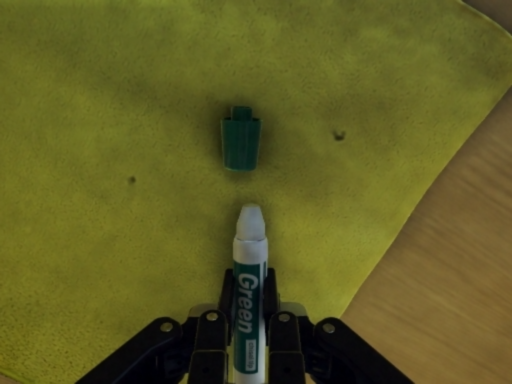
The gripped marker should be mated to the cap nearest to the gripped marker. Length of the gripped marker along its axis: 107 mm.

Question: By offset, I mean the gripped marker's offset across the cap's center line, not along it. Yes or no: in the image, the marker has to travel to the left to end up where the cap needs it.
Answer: Yes
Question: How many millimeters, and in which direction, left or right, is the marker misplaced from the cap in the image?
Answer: 6.0 mm, right
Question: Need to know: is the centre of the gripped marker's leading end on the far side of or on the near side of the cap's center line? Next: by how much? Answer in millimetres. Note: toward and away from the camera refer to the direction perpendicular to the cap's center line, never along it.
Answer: 0.2 mm to the far side
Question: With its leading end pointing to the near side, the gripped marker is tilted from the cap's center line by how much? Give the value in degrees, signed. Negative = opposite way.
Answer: -6
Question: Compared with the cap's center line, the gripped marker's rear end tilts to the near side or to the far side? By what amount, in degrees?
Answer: 6° to the near side
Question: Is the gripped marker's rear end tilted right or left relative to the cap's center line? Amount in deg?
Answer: 1° right
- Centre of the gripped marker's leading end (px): [251, 205]
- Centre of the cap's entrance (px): [240, 167]
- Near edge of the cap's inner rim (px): [239, 171]
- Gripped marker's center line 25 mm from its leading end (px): [250, 252]
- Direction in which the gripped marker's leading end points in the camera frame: [0.02, -0.98, -0.21]
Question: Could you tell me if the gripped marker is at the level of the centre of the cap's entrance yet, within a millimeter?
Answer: No
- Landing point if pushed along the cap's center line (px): [252, 167]
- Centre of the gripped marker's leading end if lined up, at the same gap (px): [239, 205]
